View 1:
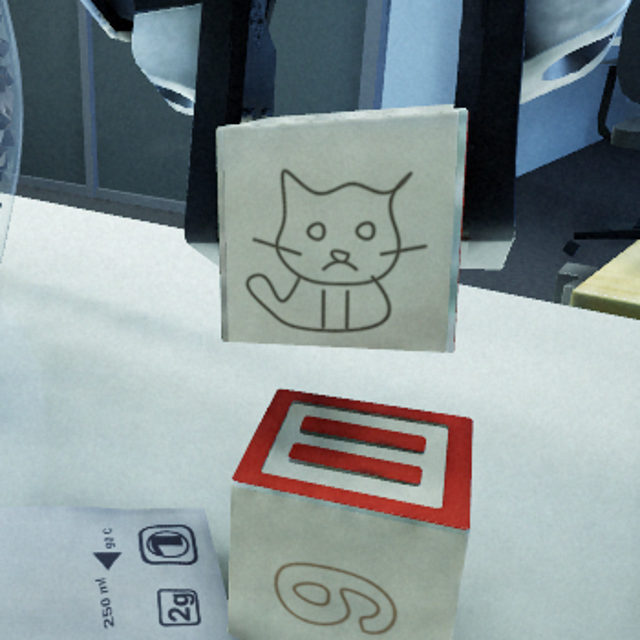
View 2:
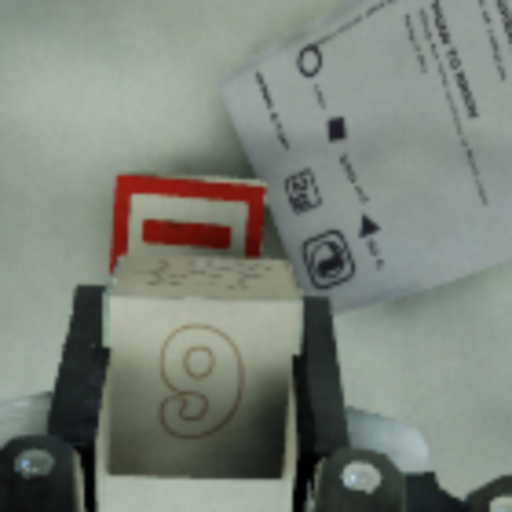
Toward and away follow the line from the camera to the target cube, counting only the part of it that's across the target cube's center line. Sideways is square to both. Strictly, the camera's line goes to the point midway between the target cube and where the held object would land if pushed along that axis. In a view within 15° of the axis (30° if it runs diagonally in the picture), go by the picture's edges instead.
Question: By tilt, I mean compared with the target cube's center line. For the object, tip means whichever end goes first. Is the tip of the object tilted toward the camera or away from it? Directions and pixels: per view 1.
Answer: toward
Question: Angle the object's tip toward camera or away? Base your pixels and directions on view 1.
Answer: away
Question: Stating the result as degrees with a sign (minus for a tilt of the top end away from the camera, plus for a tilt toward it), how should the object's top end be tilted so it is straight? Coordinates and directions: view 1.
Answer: +5°
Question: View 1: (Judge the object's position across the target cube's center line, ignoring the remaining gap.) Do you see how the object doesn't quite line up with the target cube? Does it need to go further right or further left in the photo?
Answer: It needs to go further right.
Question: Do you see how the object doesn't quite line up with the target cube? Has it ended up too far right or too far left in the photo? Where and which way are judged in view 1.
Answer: It's ended up too far left.
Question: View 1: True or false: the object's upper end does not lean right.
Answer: true
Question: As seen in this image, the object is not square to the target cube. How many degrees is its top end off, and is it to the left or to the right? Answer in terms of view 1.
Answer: 4 degrees, to the left
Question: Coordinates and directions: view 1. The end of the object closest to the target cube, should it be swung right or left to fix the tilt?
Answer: It should be swung left.
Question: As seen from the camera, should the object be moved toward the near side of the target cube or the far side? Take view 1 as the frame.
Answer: near
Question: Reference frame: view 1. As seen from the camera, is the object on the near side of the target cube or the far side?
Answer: far
